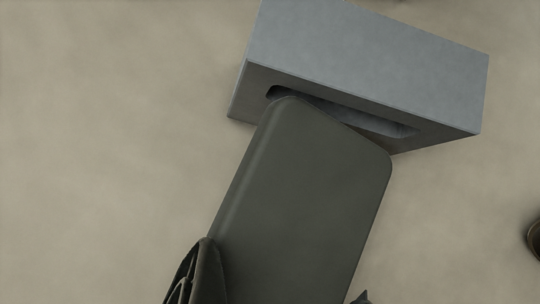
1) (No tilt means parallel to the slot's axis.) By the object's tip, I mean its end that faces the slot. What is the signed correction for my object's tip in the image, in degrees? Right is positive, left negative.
-11°
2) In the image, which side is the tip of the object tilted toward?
Right
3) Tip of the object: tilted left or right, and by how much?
Right by 11°
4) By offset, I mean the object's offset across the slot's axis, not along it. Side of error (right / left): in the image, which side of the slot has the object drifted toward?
Left
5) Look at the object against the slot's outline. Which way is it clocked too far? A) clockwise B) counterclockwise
A
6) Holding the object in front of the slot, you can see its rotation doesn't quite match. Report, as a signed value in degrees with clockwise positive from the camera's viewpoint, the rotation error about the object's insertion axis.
+11 degrees
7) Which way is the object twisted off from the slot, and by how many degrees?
Clockwise, 11°
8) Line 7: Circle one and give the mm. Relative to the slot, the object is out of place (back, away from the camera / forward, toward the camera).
Back, away from the camera, 2 mm
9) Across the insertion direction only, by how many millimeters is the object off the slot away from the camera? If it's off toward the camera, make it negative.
+2 mm
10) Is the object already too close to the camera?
No
